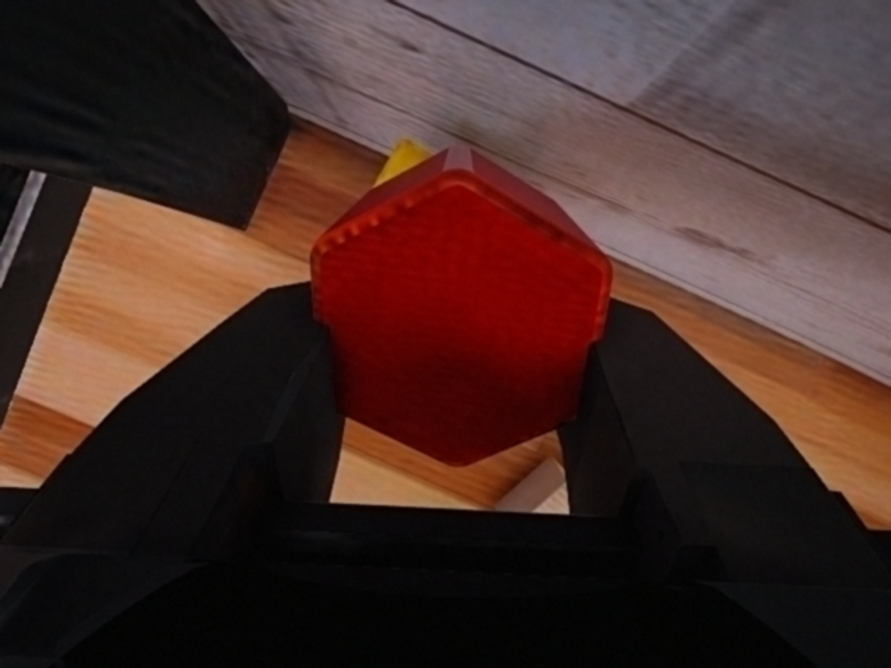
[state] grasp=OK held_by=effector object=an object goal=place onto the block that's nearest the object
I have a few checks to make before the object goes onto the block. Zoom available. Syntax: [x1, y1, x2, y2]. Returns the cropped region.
[290, 70, 670, 450]
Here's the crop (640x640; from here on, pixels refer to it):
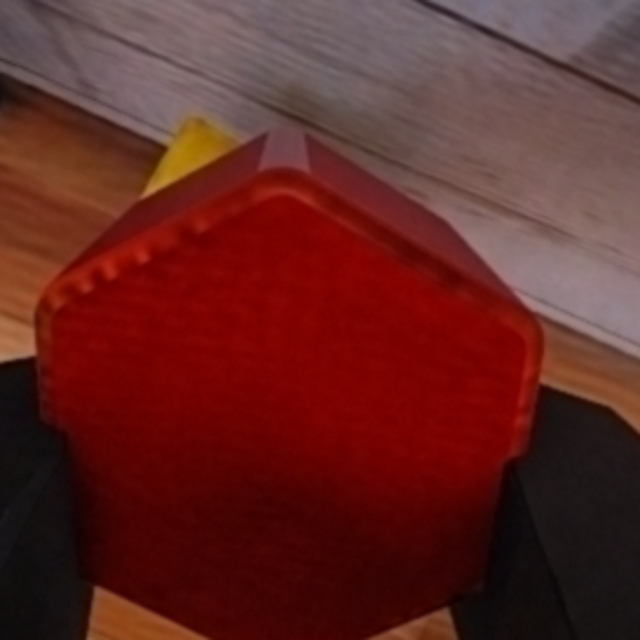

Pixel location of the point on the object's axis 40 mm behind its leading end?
x=281, y=449

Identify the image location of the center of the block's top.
x=229, y=271

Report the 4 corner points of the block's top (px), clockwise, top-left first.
x=188, y=110, x=384, y=226, x=268, y=426, x=75, y=315

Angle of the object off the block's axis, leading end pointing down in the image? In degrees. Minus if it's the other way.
-18

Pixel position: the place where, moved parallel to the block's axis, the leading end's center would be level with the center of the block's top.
x=283, y=316

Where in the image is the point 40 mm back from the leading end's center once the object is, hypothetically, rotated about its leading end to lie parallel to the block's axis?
x=298, y=286

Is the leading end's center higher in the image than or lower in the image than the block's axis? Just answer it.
Lower

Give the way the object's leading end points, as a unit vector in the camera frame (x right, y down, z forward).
[0.03, -0.40, 0.92]

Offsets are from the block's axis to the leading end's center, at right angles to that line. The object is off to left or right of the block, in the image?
Right

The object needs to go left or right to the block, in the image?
Left

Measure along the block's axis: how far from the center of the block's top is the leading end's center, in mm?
Can't tell exactly from nearly end-on: about 5 to 17 mm. A side view would settle it.

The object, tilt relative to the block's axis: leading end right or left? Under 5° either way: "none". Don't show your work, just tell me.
none

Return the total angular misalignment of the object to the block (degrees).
18°
